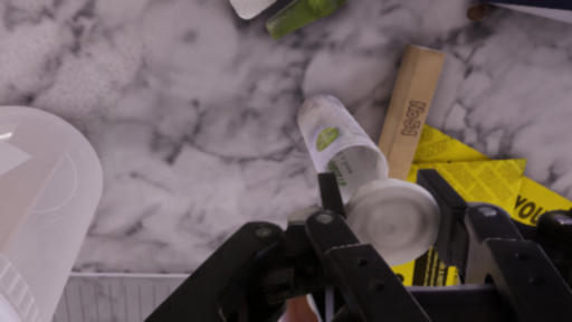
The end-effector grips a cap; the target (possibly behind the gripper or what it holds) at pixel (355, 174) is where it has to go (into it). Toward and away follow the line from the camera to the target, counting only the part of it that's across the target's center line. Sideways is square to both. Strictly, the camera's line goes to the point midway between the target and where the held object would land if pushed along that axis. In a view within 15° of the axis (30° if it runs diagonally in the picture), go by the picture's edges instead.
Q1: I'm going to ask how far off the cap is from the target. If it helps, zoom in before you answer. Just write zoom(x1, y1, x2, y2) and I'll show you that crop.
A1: zoom(270, 100, 440, 270)
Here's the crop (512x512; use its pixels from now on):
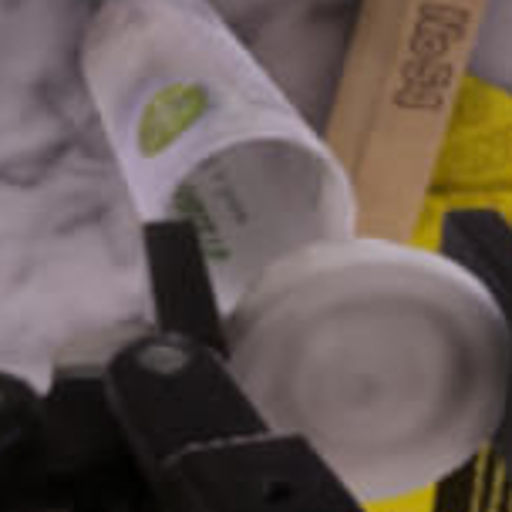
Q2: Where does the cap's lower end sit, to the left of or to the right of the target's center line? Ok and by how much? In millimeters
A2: Right, 2 mm
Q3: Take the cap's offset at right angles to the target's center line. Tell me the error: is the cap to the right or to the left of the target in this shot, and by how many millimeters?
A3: To the right, 2 millimeters
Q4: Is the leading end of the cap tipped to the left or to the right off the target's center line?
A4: Right
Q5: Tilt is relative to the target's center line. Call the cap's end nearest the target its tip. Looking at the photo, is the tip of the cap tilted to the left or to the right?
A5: To the right.
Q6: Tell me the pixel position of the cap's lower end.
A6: [341, 335]
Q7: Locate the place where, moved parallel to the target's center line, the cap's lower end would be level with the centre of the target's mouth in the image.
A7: [270, 219]
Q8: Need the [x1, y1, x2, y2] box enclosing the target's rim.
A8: [160, 137, 348, 310]
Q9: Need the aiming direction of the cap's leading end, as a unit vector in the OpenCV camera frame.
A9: [-0.01, -0.45, 0.89]
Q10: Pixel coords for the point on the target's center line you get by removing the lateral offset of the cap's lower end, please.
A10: [323, 343]
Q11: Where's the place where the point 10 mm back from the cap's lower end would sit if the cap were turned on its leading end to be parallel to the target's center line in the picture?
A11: [369, 380]
